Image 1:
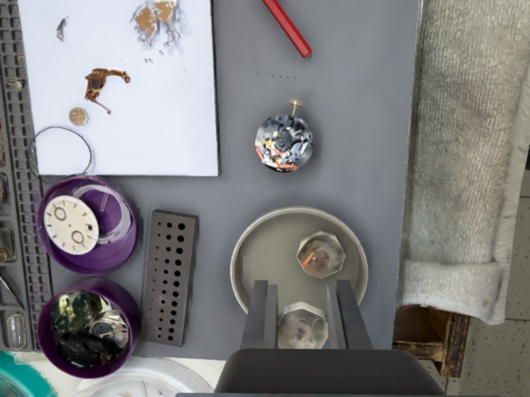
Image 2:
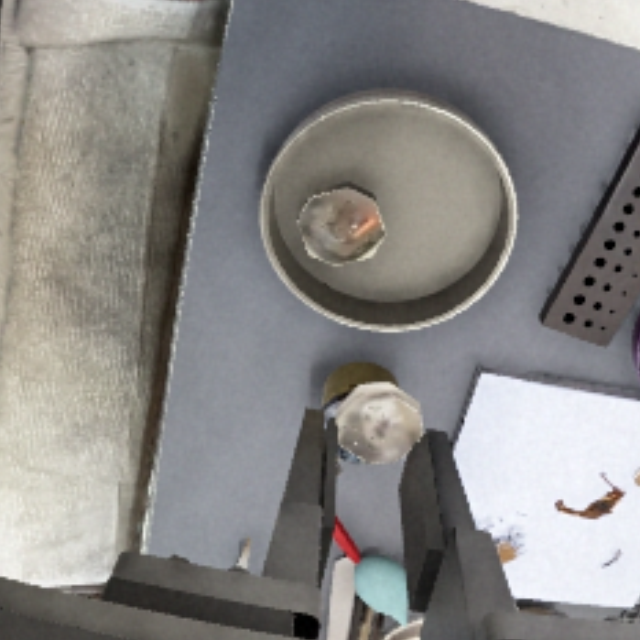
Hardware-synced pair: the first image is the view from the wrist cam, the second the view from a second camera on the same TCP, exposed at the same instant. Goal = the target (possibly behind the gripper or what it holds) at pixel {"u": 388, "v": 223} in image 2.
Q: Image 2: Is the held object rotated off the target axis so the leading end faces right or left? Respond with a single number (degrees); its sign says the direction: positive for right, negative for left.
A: 0

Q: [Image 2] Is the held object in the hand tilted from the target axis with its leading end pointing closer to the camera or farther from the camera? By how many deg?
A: Farther, 4°

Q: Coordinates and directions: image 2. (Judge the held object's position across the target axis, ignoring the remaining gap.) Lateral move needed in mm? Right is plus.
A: 3.1 mm

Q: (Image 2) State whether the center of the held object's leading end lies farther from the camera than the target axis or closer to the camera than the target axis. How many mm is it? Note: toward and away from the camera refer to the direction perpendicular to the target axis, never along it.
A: Farther, 10.0 mm

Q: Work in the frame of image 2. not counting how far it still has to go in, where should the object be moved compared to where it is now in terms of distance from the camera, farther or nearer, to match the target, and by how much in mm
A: nearer, 10.0 mm
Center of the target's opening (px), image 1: (298, 274)
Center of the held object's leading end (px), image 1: (301, 325)
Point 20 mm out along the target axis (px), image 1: (298, 291)
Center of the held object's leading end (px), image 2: (379, 418)
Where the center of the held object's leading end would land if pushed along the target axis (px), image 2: (378, 257)
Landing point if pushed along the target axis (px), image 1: (299, 254)
